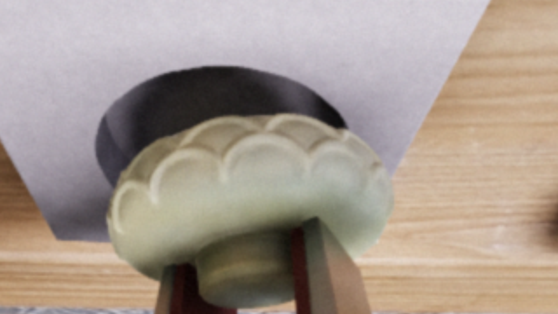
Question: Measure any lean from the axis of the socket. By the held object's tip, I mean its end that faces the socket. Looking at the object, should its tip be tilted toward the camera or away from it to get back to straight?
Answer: away

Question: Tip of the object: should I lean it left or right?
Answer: Right.

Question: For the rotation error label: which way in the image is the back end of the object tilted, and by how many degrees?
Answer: Right, 7°

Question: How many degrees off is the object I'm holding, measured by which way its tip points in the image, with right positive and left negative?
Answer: -7°

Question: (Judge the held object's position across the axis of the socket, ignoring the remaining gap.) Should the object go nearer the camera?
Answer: No

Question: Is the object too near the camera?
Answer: Yes

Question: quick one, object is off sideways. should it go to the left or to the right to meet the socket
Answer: to the left
